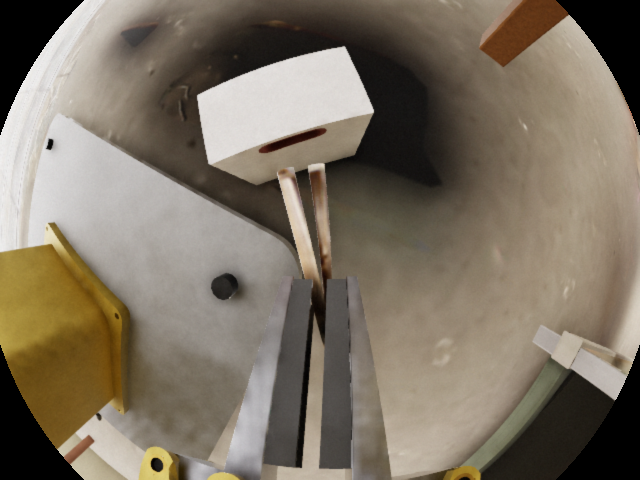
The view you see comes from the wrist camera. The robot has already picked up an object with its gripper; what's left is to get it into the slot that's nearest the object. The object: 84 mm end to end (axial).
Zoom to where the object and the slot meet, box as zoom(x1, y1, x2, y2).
zoom(150, 50, 440, 340)
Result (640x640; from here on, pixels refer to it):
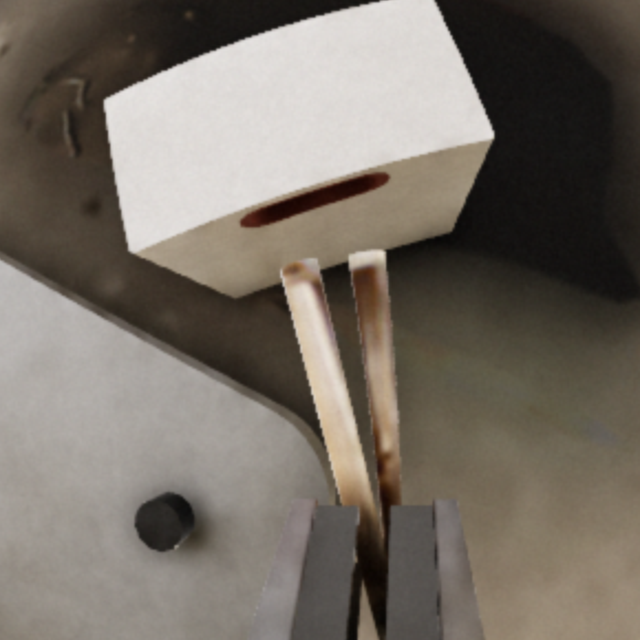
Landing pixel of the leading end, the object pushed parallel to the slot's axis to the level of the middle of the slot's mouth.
(315, 203)
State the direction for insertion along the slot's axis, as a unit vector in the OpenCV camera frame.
[-0.29, -0.95, -0.08]
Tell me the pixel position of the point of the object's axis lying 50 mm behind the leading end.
(375, 496)
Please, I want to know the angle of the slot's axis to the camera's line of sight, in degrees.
69°
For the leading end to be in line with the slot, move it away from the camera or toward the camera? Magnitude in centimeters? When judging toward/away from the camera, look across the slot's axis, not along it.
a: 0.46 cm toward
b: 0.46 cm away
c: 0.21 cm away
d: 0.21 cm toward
d
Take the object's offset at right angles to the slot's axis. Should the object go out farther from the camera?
No
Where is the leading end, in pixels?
(330, 256)
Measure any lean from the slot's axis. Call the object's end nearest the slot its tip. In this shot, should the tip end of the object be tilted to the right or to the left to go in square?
It should be tilted to the left.
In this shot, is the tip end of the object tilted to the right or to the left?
It's tilted to the right.
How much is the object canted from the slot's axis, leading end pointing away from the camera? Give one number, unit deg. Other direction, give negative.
7
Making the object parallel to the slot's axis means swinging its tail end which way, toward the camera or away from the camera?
Away
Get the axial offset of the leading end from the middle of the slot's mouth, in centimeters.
1.23 cm
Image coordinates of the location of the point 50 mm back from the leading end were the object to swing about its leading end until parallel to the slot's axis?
(400, 486)
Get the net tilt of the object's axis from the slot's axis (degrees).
9°
